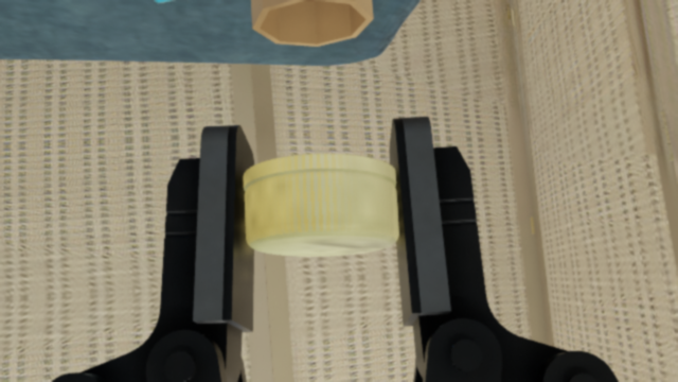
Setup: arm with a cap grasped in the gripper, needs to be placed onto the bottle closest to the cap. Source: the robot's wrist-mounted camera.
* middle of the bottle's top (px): [312, 24]
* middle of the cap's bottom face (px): [320, 175]
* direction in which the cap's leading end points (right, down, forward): [-0.03, -0.97, 0.24]
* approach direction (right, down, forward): [-0.06, -0.99, 0.15]
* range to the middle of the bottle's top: 13.4 cm
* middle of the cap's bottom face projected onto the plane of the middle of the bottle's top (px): [311, 24]
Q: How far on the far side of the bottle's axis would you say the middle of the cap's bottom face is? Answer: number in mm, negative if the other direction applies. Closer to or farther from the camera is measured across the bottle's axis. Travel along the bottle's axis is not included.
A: 0
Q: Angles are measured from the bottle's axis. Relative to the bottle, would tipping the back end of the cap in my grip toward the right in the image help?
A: Yes
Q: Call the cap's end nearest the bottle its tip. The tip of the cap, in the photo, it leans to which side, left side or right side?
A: right
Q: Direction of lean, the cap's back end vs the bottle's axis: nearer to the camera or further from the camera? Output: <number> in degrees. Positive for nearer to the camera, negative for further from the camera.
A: 5
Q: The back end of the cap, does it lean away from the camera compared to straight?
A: No
